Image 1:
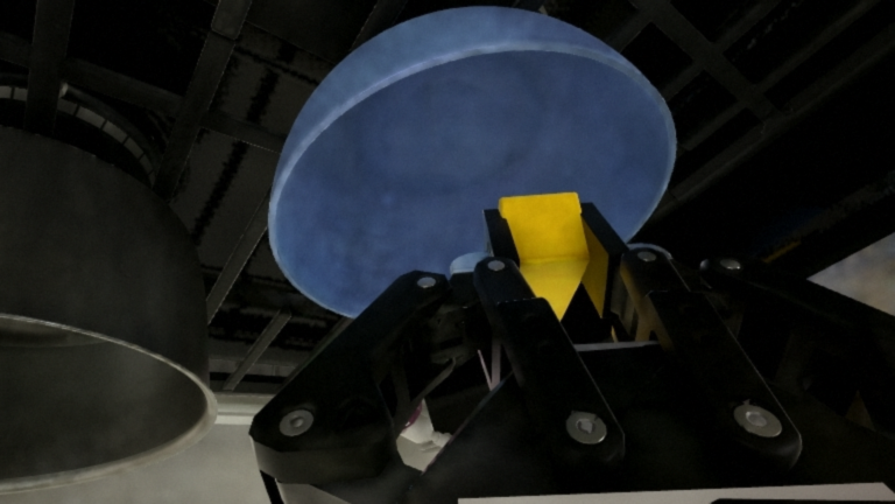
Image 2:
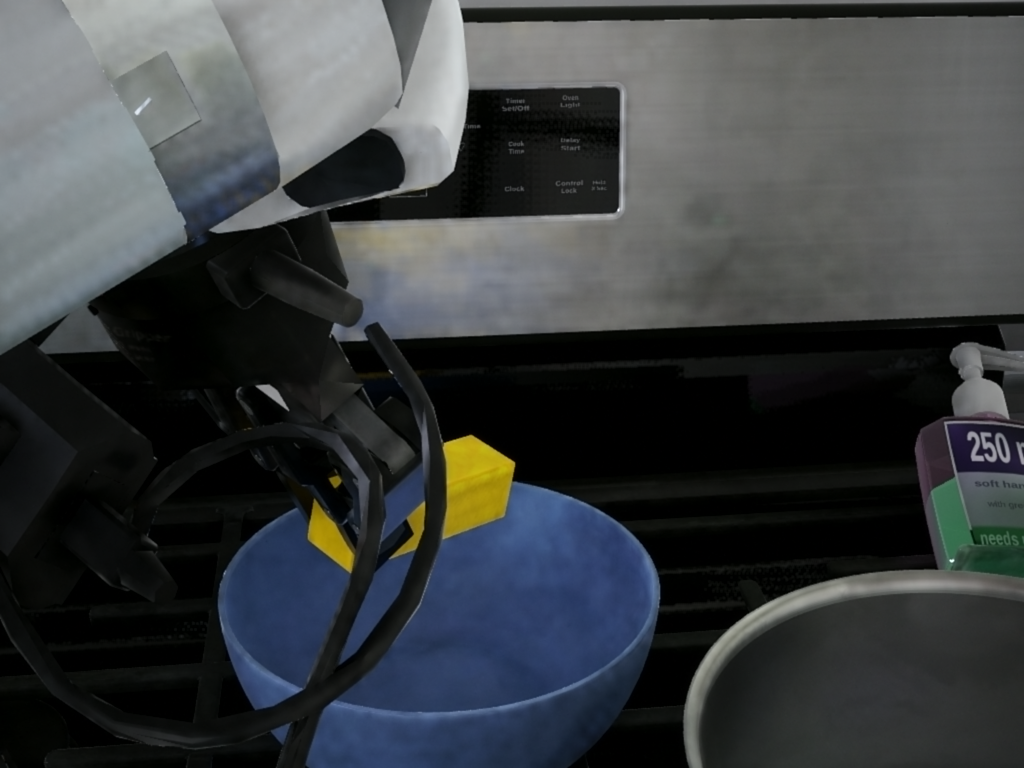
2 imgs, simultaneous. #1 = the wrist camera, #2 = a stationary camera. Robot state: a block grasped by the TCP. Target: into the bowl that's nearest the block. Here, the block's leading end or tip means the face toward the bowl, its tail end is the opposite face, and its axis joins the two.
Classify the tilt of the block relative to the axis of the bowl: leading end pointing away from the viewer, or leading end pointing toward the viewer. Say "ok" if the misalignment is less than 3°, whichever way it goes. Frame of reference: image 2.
ok
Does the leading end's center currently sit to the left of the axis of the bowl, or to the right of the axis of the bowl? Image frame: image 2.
Left
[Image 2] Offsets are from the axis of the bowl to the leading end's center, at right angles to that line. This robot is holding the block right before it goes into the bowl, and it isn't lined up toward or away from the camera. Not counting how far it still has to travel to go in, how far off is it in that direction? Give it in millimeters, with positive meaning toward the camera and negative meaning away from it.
-9.1 mm
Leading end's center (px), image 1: (523, 251)
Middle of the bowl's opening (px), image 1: (478, 227)
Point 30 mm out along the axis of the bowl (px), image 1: (496, 285)
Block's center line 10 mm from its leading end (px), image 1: (527, 273)
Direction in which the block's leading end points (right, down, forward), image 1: [-0.07, -0.87, 0.48]
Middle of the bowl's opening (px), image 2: (440, 580)
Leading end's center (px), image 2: (409, 528)
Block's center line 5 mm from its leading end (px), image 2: (411, 517)
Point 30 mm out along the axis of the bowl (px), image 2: (439, 513)
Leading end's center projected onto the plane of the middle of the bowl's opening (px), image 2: (410, 568)
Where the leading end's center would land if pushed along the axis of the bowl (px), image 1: (511, 217)
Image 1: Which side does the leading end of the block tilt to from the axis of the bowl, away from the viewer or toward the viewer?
Toward
